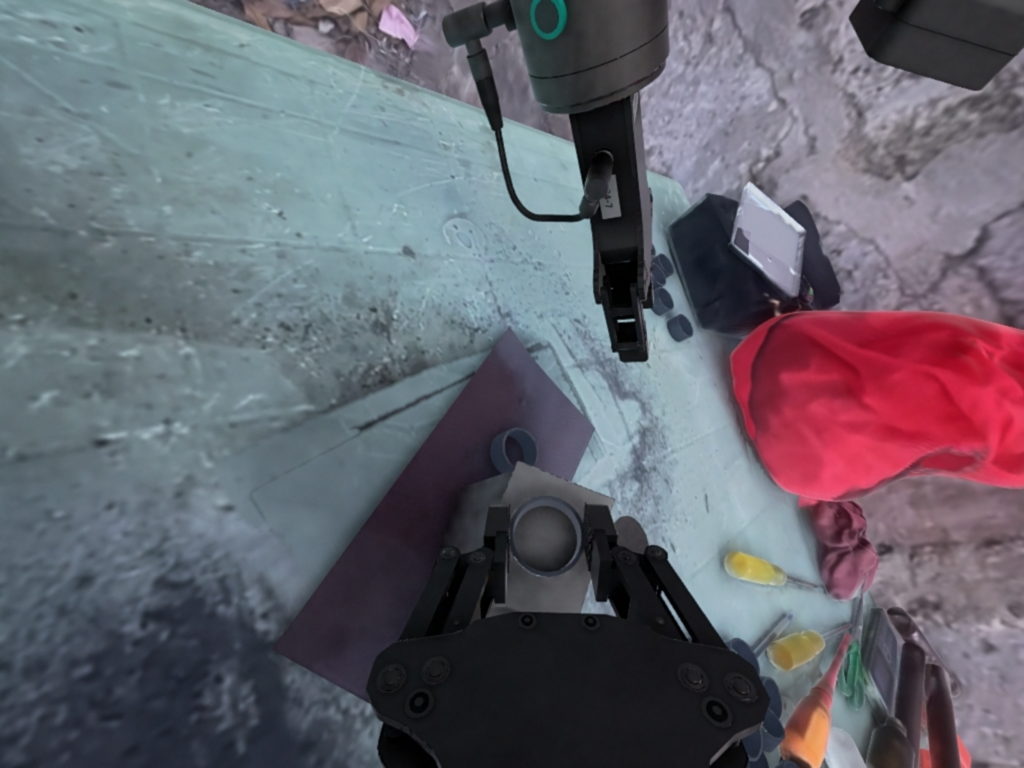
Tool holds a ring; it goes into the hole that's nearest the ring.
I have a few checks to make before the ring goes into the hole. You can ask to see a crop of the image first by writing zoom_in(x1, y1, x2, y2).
zoom_in(460, 490, 610, 640)
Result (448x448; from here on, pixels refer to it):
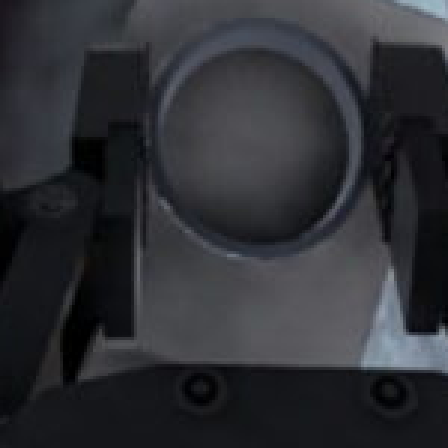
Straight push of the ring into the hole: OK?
Not yet. Shift the ring 3 mm up in the image. Then slide it straight in.
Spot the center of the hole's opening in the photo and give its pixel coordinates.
(249, 129)
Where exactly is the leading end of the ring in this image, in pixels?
(255, 144)
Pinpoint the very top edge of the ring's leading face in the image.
(251, 35)
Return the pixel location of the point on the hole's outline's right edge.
(360, 129)
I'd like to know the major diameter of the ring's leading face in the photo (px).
225 px
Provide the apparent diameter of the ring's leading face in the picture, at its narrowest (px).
210 px
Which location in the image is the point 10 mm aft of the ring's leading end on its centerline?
(258, 136)
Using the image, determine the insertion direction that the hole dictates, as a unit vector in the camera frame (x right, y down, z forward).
[0.02, 0.42, 0.91]
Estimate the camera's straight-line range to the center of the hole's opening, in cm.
20.0 cm
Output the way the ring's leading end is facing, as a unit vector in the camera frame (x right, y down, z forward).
[0.03, 0.42, 0.91]
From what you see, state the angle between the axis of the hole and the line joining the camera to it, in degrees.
6.4°
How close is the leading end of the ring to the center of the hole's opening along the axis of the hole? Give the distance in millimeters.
Hard to tell when looking along the axis: roughly 0 to 13 mm. A side view would help.
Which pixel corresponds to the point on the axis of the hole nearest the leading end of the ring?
(253, 122)
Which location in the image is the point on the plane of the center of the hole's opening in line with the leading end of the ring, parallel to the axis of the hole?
(251, 151)
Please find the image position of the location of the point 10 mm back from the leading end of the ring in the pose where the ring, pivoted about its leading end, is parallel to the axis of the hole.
(258, 136)
